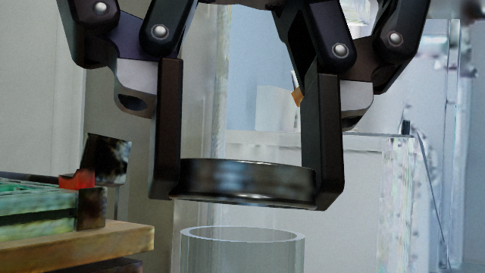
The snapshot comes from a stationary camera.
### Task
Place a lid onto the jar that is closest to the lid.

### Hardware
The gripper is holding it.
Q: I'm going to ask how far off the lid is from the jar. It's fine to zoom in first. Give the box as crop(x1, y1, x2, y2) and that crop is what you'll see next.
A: crop(130, 23, 380, 273)
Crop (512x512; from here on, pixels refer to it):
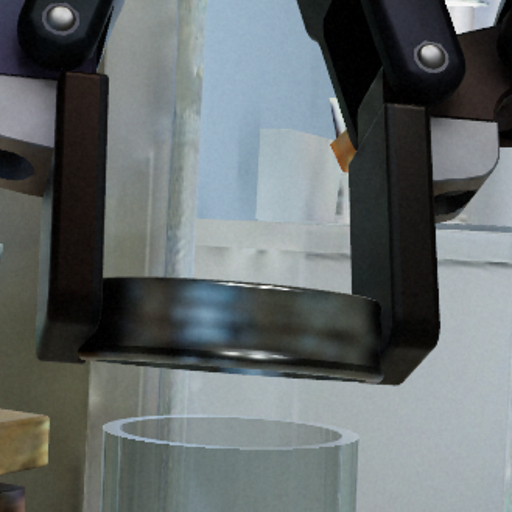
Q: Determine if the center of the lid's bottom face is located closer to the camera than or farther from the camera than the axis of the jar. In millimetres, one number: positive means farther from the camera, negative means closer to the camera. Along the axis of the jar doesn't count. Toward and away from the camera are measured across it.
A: -4.0
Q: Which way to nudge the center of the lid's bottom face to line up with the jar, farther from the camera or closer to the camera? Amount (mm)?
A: 4.0 mm farther
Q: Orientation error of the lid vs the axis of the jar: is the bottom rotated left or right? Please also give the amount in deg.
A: 2° left
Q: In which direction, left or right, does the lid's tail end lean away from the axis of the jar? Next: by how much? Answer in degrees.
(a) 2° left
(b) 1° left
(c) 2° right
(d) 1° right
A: c
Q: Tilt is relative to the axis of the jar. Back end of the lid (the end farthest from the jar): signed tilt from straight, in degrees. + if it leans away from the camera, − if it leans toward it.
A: 7°
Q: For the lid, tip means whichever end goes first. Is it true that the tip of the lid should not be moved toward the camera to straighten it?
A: Yes
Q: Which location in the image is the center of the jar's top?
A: (230, 430)
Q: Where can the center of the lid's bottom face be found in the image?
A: (230, 370)
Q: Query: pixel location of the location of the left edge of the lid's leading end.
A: (77, 359)
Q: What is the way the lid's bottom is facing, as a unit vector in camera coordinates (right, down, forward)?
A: [-0.08, 0.99, -0.11]
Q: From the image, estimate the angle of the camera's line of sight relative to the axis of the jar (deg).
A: 83
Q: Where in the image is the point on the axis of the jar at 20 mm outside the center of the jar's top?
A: (235, 293)
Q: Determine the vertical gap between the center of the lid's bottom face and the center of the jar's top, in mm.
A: 9.1
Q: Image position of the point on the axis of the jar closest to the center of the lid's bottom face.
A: (233, 368)
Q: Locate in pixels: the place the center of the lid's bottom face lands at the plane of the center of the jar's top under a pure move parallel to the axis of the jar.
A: (227, 433)
